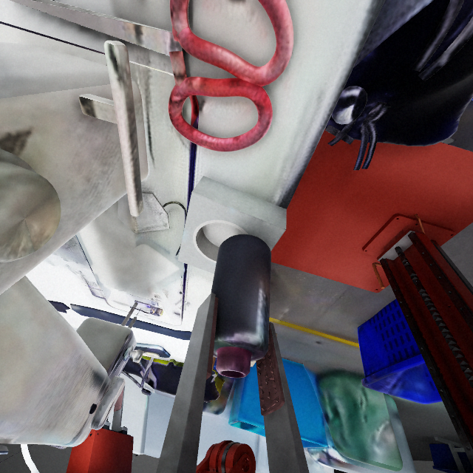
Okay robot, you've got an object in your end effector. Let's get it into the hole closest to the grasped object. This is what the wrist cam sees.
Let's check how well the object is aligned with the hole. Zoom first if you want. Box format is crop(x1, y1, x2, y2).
crop(130, 160, 400, 430)
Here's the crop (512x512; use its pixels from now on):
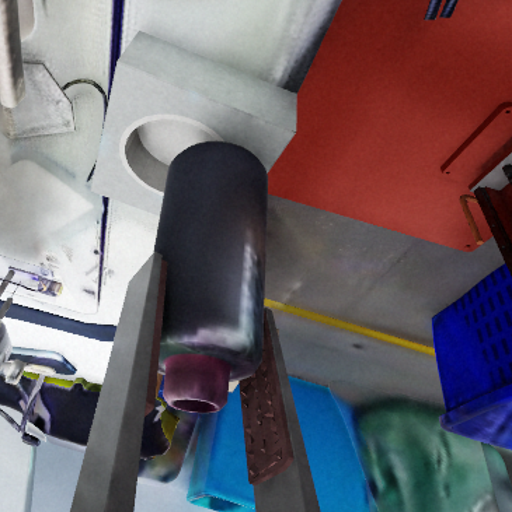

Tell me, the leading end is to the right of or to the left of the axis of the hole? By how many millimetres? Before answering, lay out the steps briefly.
Leading end at (217, 175), hole at (175, 161)
Gap along the axis ≈ 5.3 mm
Pushed straight in, it lands at (219, 168)
Its miss has a component of 43.6 px to the right
Scale that way ≈ 1.79 px/mm
Offset = 43.6 / 1.79 = 24.4 mm
So: Right, 24.4 mm

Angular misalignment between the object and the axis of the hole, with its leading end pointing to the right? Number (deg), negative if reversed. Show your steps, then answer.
Leading end at (217, 175)
50 mm back along its center line: (210, 256)
If it were straight, that would be at (200, 254)
The difference has a component of 10.0 px to the right
At about 2.24 px/mm, that's 10.0 / 2.24 = 4.5 mm
Its back end leans asin(4.5 / 50) = 5° that way, so its leading end points to the left
So: -5

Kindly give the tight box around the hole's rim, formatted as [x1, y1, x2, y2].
[124, 119, 228, 197]

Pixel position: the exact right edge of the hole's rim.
(227, 176)

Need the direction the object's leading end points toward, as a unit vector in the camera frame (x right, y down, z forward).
[0.10, -0.67, 0.74]

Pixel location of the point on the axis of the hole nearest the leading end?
(173, 168)
